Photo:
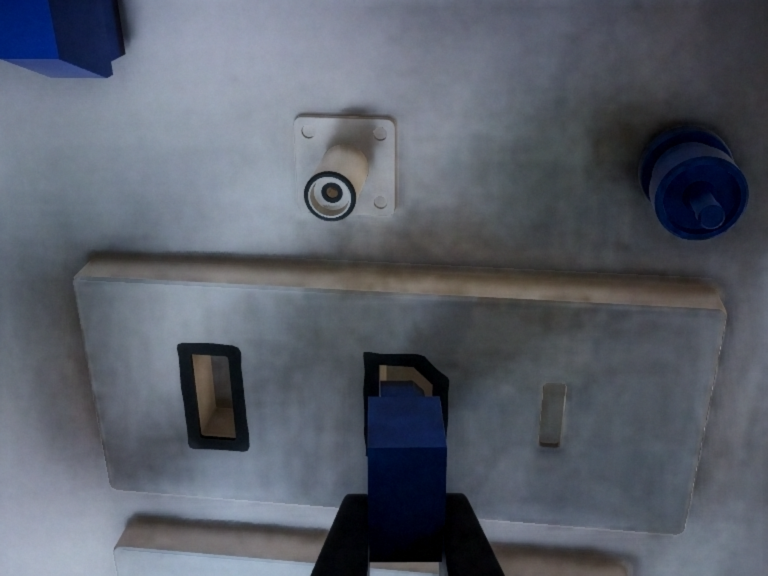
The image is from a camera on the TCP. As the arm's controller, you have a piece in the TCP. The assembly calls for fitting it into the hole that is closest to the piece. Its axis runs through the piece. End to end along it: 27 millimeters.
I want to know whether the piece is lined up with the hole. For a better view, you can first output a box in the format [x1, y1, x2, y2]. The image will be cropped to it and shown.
[300, 320, 540, 560]
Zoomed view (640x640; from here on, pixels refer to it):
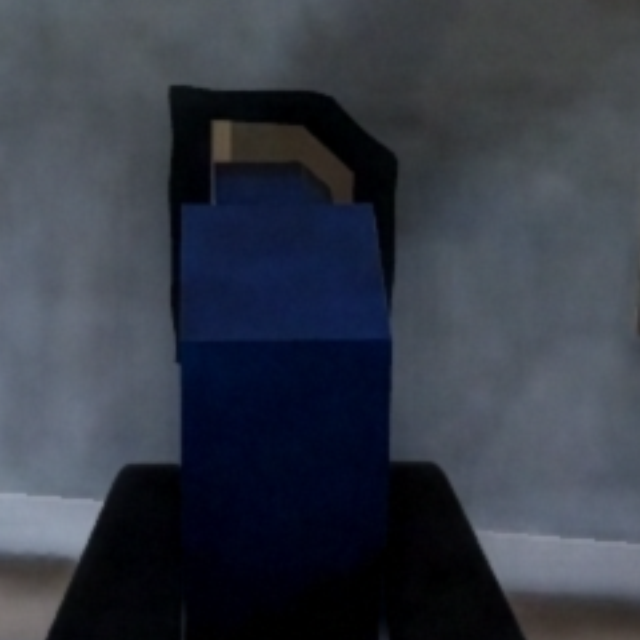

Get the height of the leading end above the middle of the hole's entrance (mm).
3.9

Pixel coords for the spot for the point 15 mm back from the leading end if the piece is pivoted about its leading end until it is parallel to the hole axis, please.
(247, 407)

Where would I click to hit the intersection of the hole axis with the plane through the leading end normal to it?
(275, 268)

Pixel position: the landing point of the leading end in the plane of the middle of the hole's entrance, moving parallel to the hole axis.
(277, 237)

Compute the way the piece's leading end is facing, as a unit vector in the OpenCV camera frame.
[-0.01, -0.35, 0.94]

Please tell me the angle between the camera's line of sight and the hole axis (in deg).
35

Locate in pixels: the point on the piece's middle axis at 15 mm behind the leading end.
(277, 388)

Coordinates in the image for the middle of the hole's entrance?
(281, 236)

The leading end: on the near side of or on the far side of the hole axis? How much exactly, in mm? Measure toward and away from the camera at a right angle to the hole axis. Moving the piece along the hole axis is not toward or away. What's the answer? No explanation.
0.2 mm to the far side

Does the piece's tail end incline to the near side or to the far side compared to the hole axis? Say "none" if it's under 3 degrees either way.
near side

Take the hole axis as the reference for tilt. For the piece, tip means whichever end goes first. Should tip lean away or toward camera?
toward

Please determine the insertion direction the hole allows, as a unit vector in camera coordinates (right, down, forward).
[0.12, -0.44, 0.89]

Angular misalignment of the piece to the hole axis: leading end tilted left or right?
left

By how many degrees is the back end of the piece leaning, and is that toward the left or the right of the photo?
6°, toward the right.
